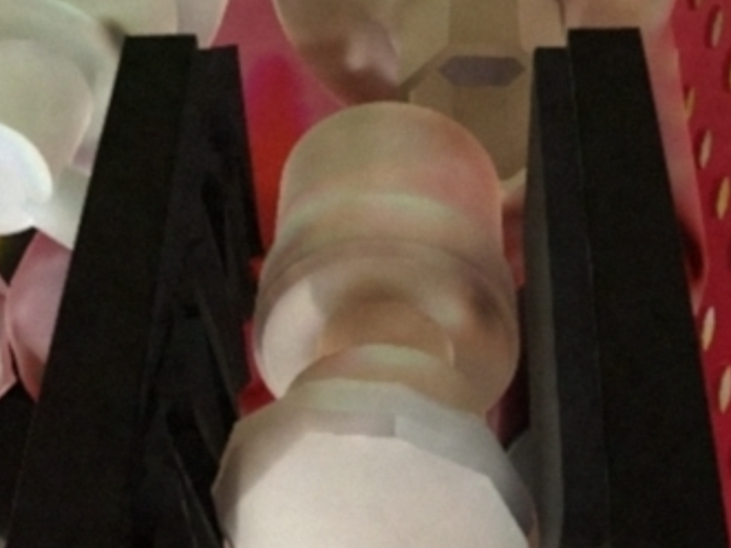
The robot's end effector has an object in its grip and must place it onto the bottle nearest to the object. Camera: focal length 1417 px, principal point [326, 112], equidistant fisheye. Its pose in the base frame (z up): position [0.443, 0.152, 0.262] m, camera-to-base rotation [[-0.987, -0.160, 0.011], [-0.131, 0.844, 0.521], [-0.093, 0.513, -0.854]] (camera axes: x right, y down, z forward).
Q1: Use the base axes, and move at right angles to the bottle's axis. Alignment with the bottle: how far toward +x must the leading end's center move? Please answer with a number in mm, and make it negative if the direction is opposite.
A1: -9

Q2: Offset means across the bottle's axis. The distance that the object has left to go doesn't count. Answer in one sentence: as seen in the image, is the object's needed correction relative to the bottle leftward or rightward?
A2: Its needed correction is rightward.

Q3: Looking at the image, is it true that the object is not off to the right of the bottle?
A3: Yes

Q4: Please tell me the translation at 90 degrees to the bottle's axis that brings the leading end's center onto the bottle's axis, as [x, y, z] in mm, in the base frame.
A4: [-8.7, -6.7, 0.0]

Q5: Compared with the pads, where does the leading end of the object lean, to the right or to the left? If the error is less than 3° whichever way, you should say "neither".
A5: neither

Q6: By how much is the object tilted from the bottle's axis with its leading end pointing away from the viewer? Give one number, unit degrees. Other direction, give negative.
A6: 0.2

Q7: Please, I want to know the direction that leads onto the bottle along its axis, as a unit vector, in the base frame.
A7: [0.00, 0.00, -1.00]

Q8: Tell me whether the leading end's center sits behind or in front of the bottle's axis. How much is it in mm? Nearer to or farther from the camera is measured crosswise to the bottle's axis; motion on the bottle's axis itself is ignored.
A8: 5 mm behind

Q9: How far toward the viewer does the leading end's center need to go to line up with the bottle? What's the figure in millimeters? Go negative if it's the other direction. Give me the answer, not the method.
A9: 5

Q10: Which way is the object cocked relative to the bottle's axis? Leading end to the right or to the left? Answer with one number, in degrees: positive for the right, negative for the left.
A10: -0.6

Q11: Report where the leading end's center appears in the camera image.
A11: [390, 197]

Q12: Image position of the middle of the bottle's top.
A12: [481, 120]

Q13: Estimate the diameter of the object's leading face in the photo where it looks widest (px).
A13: 218

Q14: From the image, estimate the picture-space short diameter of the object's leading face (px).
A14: 180

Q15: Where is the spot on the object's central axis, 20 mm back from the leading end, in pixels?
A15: [380, 313]

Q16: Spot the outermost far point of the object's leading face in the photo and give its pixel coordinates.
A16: [387, 284]

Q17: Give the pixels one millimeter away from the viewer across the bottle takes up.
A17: 7.8

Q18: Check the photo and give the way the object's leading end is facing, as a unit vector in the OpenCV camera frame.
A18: [0.08, -0.51, 0.86]

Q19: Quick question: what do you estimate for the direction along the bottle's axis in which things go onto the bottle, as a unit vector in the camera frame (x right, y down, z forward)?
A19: [0.09, -0.51, 0.85]

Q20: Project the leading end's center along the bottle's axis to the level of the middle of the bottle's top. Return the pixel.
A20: [394, 158]

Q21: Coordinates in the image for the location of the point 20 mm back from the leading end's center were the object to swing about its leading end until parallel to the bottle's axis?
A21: [378, 314]

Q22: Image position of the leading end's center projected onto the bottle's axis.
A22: [481, 158]
